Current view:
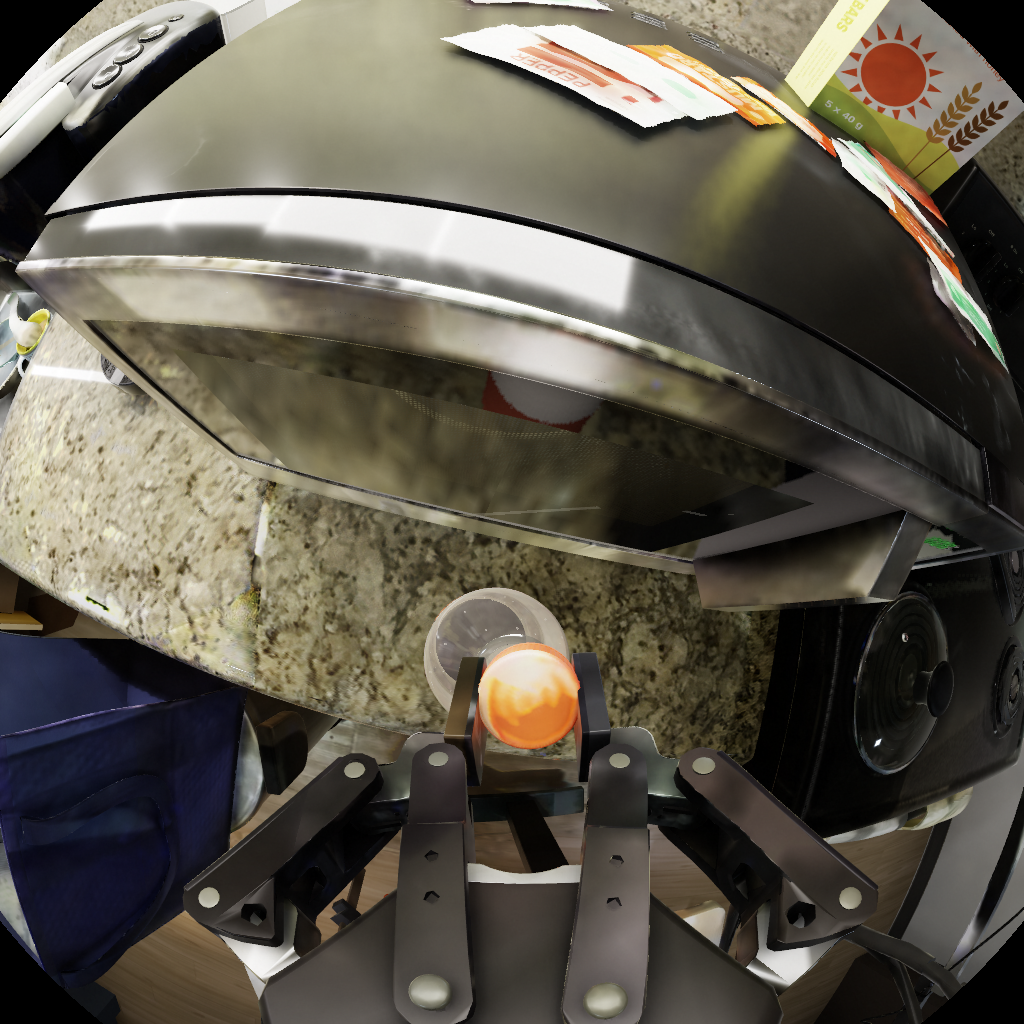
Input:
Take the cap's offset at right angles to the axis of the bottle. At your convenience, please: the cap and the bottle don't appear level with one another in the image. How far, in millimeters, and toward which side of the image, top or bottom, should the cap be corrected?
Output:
Toward the bottom, 0.8 mm

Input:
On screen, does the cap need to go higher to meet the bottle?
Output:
No

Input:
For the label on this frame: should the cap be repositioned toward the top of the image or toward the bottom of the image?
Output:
Bottom

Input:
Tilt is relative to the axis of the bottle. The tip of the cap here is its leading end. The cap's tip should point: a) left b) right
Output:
a

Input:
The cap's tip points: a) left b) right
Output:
b

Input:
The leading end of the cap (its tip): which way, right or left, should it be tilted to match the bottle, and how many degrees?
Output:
Left, 11.4°
